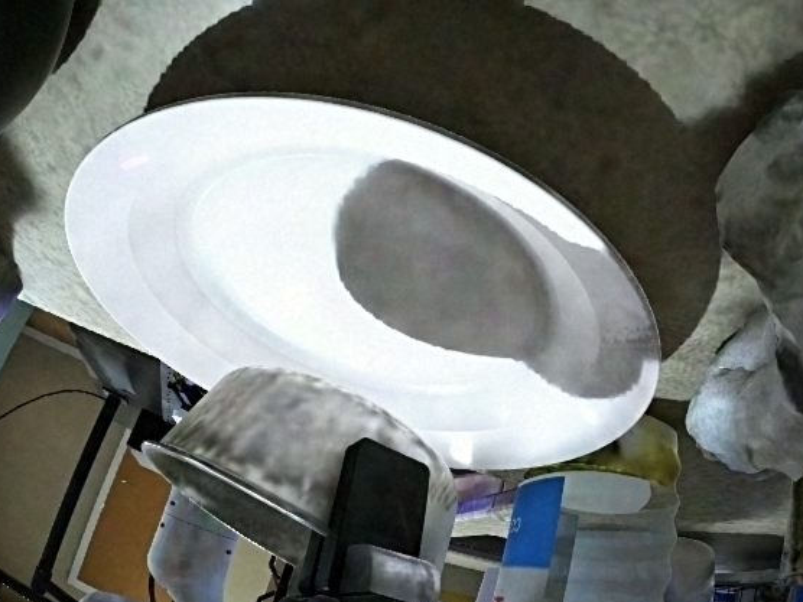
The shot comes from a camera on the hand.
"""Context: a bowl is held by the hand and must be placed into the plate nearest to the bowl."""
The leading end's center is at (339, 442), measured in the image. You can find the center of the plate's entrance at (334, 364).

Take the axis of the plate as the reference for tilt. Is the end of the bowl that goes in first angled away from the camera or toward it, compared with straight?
away
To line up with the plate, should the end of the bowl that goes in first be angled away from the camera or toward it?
toward
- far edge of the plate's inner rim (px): (316, 435)
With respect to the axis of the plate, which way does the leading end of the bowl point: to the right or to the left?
right
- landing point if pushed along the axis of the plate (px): (361, 372)
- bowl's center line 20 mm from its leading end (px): (313, 489)
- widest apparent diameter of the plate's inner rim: 608 px
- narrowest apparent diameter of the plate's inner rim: 318 px
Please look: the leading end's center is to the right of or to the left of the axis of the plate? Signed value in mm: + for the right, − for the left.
11
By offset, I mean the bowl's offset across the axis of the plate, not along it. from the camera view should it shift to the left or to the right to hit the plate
to the left
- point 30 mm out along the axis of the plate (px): (309, 437)
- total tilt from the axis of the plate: 12.6°
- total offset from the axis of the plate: 11 mm
